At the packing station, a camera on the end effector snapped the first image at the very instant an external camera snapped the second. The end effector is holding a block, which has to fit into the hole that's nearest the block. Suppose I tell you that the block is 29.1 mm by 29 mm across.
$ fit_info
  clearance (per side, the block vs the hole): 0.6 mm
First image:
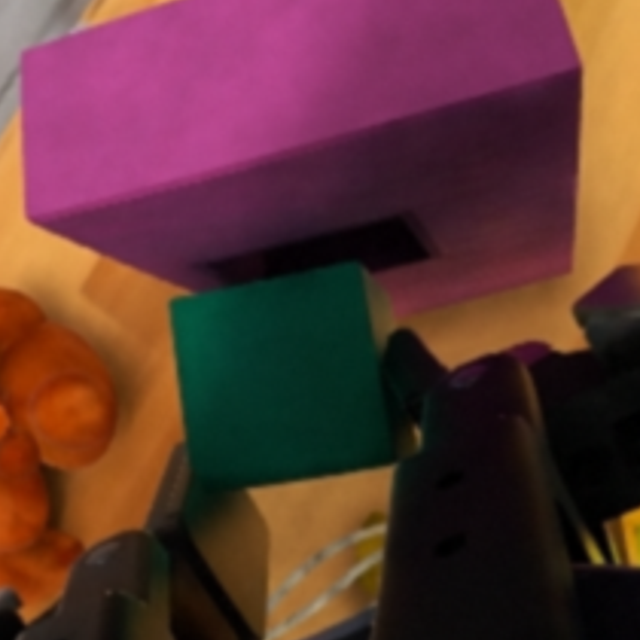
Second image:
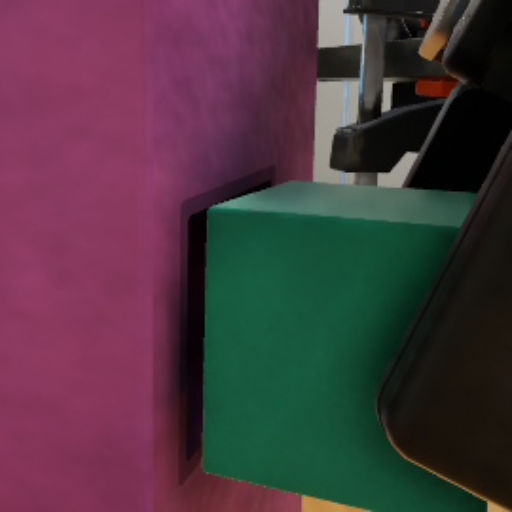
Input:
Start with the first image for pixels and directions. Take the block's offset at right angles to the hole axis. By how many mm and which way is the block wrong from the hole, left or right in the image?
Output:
7.3 mm left
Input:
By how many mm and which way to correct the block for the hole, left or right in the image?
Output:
7.3 mm right
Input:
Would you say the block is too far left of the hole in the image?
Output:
Yes
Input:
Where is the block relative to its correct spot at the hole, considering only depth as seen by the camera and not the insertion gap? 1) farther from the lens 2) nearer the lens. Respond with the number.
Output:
2
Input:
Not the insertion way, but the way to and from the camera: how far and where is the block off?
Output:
0.7 mm too close to the camera
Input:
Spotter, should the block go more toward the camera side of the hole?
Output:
No
